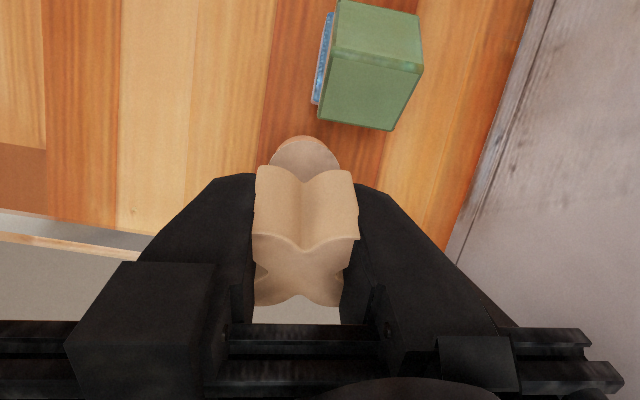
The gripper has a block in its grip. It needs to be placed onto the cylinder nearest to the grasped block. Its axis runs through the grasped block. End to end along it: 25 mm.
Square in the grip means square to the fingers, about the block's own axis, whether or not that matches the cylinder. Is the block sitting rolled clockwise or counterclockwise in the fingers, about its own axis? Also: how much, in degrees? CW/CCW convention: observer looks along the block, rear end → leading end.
0°
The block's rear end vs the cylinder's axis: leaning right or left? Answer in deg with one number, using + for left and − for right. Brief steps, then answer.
Leading end at (302, 203)
20 mm back along its center line: (302, 257)
If it were straight, that would be at (302, 228)
The difference has a component of 1.2 px left
At about 4.44 px/mm, that's 1.2 / 4.44 = 0.3 mm
Its rear end leans asin(0.3 / 20) = 1° that way, so its leading end points right
Final answer: 1
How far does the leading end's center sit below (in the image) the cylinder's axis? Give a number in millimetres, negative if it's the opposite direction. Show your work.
Leading end at (302, 203), cylinder at (304, 178)
Gap along the axis ≈ 33.5 mm
Pushed straight on, it lands at (301, 179)
Its miss has a component of 1.3 px toward the bottom of the picture
Scale that way ≈ 2.57 px/mm
Offset = 1.3 / 2.57 = 0.5 mm
Final answer: 0.5
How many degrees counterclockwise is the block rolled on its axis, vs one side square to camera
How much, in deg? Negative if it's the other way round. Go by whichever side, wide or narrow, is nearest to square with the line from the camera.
-4
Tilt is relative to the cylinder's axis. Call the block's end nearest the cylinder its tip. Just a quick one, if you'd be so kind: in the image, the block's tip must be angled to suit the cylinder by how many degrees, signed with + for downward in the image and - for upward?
+22°
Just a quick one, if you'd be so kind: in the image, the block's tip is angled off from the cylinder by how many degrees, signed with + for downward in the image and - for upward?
-22°
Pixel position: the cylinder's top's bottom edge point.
(304, 214)
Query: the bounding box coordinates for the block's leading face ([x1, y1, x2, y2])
[257, 163, 352, 237]
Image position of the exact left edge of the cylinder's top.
(265, 179)
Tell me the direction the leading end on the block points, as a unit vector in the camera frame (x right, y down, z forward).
[-0.05, -0.61, 0.79]
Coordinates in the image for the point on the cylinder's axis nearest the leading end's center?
(305, 202)
